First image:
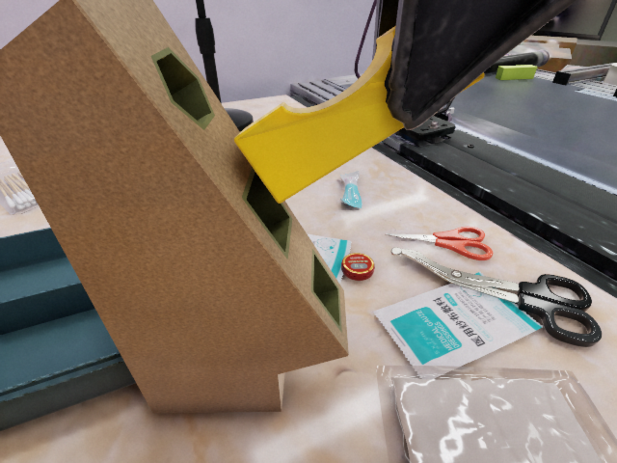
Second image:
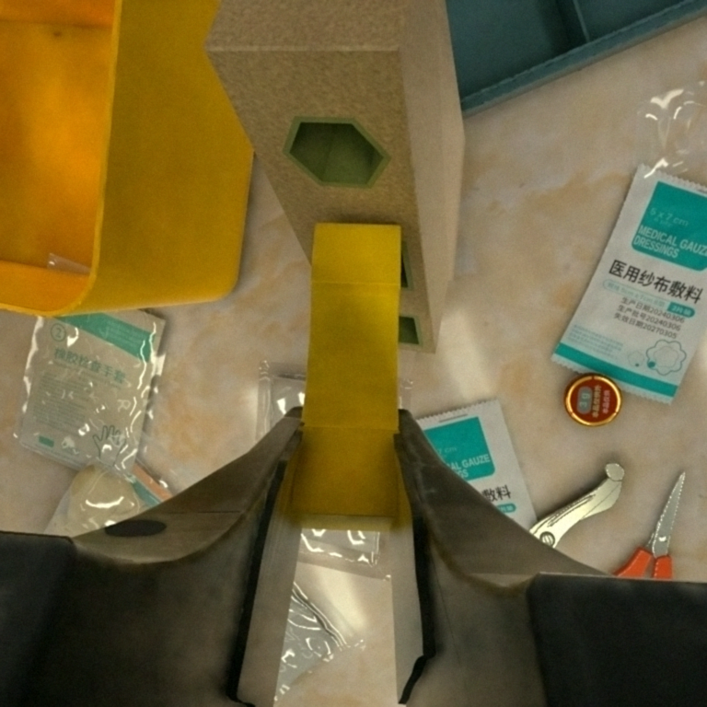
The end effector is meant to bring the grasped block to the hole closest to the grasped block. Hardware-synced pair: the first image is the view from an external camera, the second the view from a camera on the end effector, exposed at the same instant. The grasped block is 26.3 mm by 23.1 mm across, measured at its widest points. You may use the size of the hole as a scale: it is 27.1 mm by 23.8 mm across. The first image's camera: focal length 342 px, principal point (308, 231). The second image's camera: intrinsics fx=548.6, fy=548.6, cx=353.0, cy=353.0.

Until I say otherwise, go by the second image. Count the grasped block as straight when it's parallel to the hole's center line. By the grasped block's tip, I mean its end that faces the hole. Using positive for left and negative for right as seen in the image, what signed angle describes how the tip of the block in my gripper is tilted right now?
9°

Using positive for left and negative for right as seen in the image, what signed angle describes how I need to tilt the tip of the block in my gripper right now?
-9°

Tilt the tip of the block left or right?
Right

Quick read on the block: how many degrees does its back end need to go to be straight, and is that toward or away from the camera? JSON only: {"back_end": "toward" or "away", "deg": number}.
{"back_end": "away", "deg": 6}

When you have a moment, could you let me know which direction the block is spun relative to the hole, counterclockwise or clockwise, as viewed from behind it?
Clockwise

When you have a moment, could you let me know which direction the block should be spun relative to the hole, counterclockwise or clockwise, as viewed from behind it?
Counterclockwise

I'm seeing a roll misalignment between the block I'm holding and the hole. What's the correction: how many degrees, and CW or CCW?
10° CCW

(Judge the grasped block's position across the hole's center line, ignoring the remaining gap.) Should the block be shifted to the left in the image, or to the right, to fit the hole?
It should be shifted to the right.

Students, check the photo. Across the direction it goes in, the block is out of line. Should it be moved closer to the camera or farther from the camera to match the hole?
Farther
